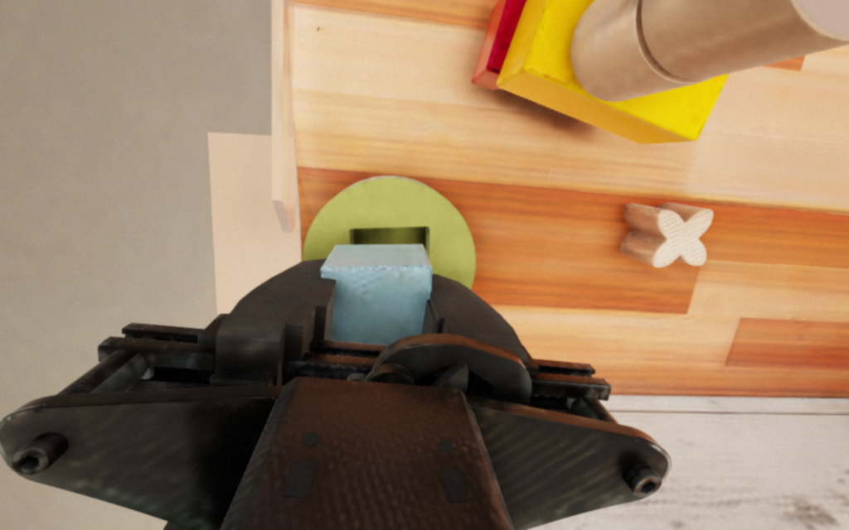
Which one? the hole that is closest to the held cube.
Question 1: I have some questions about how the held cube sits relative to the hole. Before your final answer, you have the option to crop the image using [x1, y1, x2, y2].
[280, 180, 440, 340]
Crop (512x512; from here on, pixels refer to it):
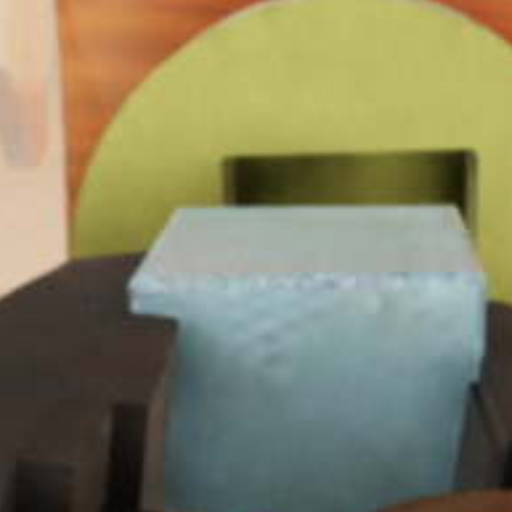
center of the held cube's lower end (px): [319, 341]
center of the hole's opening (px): [353, 278]
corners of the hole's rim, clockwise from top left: [220, 154], [477, 149], [477, 393], [235, 402]
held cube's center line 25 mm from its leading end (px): [315, 434]
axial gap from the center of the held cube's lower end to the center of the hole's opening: 27.4 mm
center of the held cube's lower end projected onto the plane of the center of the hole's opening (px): [324, 271]

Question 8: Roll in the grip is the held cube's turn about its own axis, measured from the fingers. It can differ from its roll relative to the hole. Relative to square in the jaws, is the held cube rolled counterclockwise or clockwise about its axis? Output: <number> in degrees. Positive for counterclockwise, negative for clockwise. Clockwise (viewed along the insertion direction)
7

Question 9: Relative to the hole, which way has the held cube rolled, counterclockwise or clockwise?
clockwise

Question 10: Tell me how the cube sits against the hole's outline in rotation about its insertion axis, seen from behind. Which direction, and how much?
Clockwise, 2 degrees

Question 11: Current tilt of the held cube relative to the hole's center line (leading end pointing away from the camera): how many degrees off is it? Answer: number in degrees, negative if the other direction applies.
0

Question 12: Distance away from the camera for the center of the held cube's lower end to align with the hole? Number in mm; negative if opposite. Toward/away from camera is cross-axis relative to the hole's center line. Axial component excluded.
0.8

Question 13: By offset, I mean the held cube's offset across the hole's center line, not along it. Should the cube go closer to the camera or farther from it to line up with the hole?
Farther
